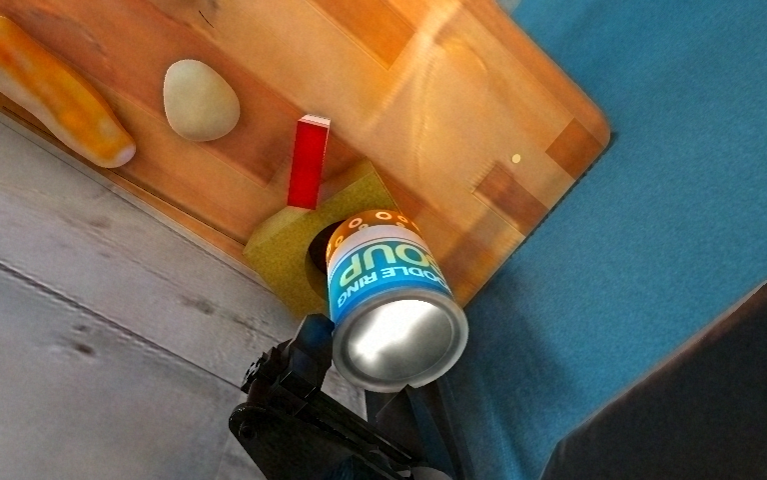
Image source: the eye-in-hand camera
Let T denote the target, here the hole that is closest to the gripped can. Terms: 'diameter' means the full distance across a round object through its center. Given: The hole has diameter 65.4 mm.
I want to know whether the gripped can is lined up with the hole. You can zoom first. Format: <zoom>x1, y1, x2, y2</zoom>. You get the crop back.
<zoom>260, 160, 520, 420</zoom>
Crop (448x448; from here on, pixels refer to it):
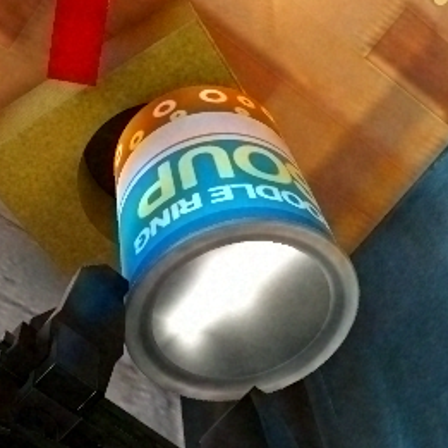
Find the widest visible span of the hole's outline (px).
169 px
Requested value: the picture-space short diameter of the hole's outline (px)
153 px
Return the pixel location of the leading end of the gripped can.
(200, 162)
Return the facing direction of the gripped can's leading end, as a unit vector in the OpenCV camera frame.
[-0.16, -0.49, 0.85]
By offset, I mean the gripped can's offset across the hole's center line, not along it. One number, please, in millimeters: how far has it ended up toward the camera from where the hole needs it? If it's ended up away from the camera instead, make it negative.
+8.3 mm
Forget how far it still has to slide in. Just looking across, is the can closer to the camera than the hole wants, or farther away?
closer
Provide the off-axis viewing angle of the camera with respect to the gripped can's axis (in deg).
33°
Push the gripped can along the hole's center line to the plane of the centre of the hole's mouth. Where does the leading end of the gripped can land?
(197, 154)
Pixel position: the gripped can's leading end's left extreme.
(116, 180)
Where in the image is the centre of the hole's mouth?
(162, 181)
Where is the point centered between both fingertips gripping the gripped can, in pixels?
(158, 363)
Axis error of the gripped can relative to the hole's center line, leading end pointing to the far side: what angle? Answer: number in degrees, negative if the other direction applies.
-9
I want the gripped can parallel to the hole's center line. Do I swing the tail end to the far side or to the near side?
Near side
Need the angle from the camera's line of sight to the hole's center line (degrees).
25°
